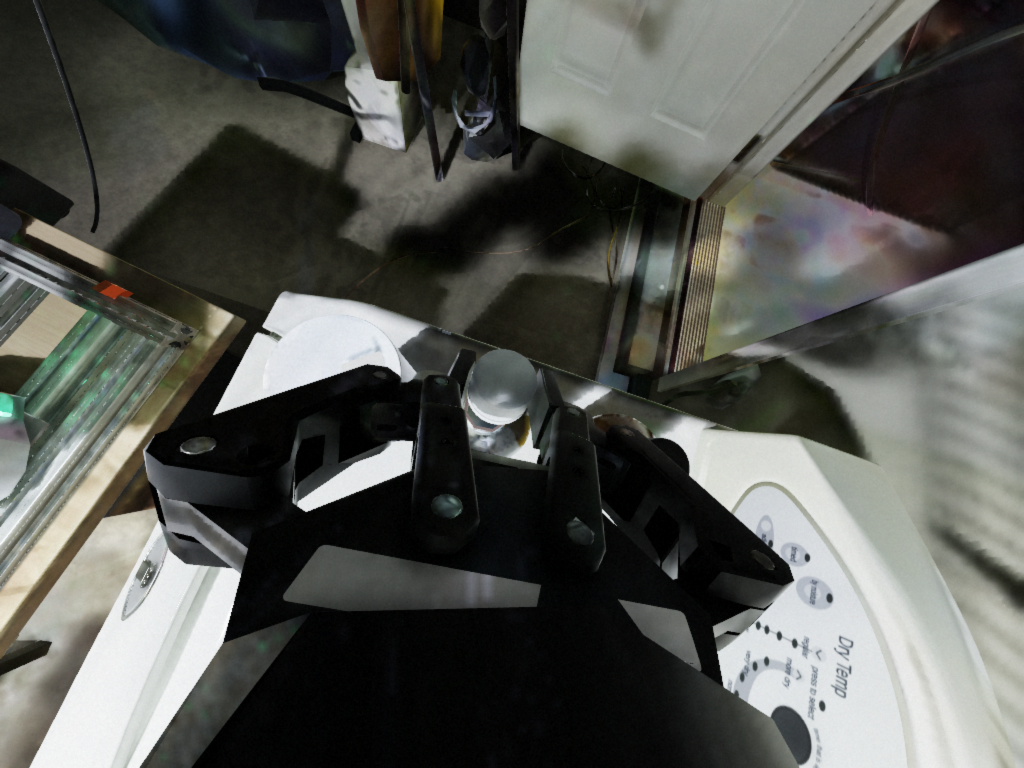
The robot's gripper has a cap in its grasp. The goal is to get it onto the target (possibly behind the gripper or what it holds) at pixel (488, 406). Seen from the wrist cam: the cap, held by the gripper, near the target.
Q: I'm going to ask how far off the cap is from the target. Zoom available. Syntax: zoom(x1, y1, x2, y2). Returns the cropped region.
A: zoom(440, 330, 560, 450)
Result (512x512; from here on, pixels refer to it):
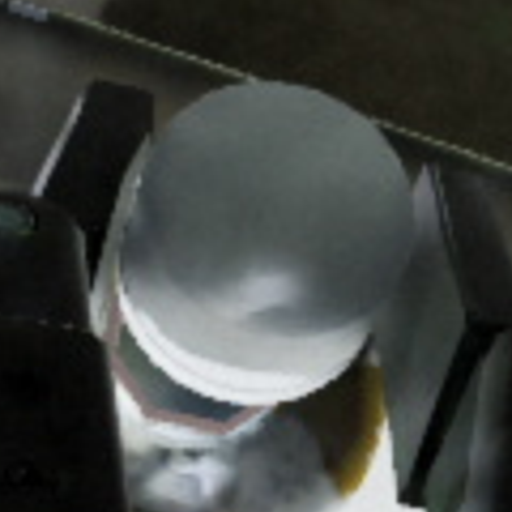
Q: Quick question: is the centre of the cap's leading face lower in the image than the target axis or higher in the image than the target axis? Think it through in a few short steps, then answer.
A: Leading end at (248, 277), target at (206, 327)
Gap along the axis ≈ 6.5 mm
Pushed straight on, it lands at (244, 285)
Its miss has a component of 42.6 px toward the top of the picture
Scale that way ≈ 8.24 px/mm
Offset = 42.6 / 8.24 = 5.2 mm
Answer: higher
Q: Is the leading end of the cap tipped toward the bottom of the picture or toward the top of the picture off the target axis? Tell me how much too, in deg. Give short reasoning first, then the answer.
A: Leading end at (248, 277)
20 mm back along its center line: (285, 202)
If it were straight, that would be at (262, 247)
The difference has a component of 47.1 px toward the top of the picture
At about 9.53 px/mm, that's 47.1 / 9.53 = 4.9 mm
Its rear end leans asin(4.9 / 20) = 14° that way, so its leading end points toward the bottom of the picture
Answer: down, 14°
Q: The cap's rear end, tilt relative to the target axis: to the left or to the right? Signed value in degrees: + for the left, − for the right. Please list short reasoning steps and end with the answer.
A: Leading end at (248, 277)
20 mm back along its center line: (285, 202)
If it were straight, that would be at (262, 247)
The difference has a component of 23.1 px to the right
At about 9.67 px/mm, that's 23.1 / 9.67 = 2.4 mm
Its rear end leans asin(2.4 / 20) = 7° that way, so its leading end points to the left
Answer: -7
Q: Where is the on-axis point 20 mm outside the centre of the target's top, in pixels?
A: (214, 305)
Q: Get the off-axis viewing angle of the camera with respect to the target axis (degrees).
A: 7°
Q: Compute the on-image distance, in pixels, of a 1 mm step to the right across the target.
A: 8.4
